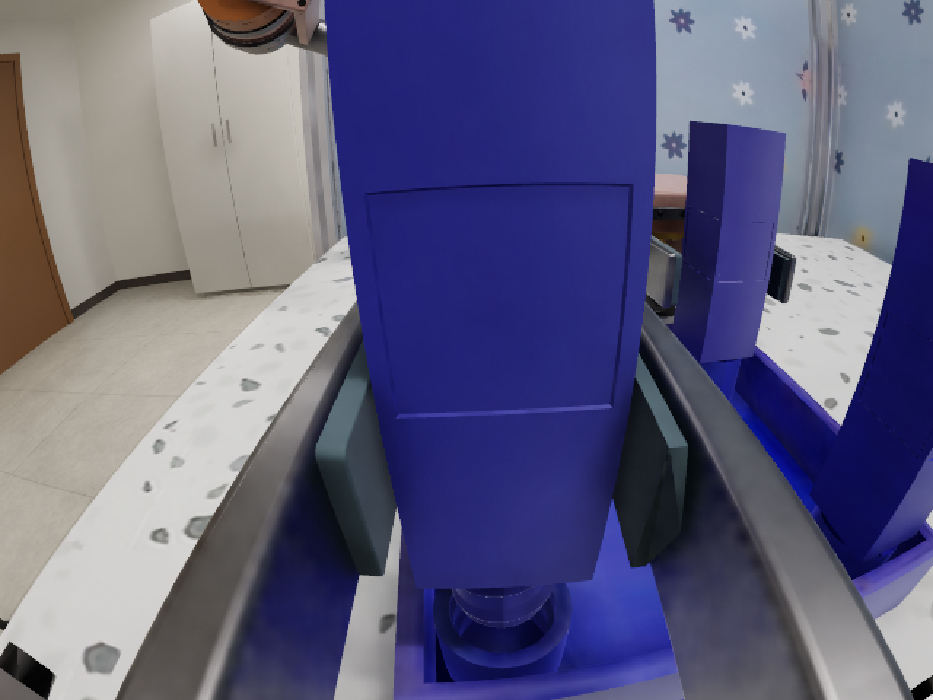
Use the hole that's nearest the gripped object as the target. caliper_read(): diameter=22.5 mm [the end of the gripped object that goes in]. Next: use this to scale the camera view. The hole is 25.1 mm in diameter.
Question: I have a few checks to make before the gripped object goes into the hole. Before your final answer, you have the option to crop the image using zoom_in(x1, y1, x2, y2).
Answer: zoom_in(220, 170, 750, 700)
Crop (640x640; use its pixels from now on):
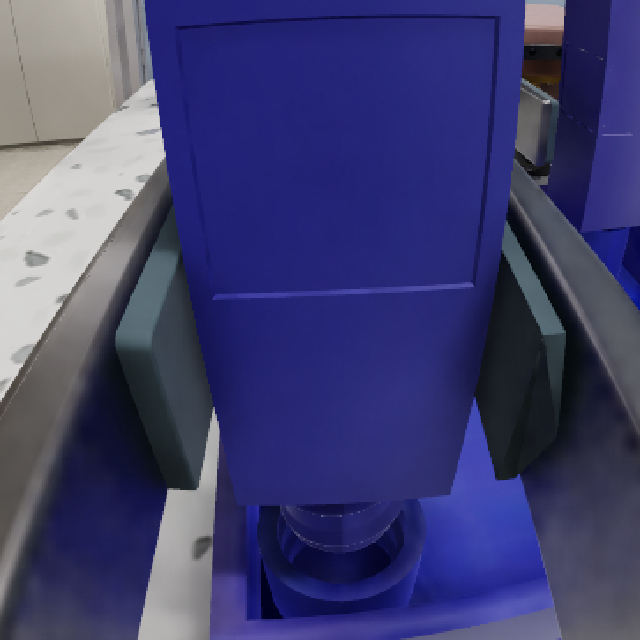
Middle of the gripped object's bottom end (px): (339, 507)
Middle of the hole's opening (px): (341, 526)
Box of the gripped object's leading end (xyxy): [285, 465, 394, 554]
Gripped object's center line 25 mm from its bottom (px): (339, 426)
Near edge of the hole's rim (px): (342, 583)
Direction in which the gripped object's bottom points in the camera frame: [0.05, 0.88, 0.48]
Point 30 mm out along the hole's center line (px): (340, 432)
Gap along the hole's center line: 4.5 mm
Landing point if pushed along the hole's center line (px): (339, 519)
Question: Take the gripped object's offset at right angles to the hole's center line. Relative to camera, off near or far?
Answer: Far
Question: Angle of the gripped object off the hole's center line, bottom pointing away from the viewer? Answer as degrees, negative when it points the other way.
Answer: 0
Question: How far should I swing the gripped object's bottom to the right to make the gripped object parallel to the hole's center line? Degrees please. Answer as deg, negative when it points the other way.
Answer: 1
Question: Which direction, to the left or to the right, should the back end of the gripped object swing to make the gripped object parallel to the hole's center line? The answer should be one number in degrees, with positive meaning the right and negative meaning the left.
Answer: -1
